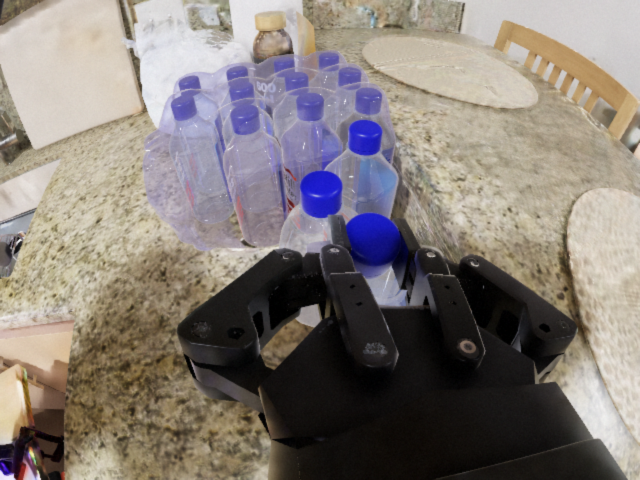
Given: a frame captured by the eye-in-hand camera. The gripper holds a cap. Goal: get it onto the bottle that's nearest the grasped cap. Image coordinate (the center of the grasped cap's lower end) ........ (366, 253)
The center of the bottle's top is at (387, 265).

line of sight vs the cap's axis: 27 degrees
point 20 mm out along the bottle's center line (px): (393, 242)
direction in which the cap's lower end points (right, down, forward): [-0.04, 0.46, 0.88]
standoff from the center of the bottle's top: 6.3 mm
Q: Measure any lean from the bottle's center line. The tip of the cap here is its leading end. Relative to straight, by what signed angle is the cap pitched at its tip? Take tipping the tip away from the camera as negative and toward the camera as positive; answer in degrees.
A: -10°
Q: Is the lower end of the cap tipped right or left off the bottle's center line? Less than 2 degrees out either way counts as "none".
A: left
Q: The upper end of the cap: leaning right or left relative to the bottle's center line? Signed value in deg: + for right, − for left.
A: 6
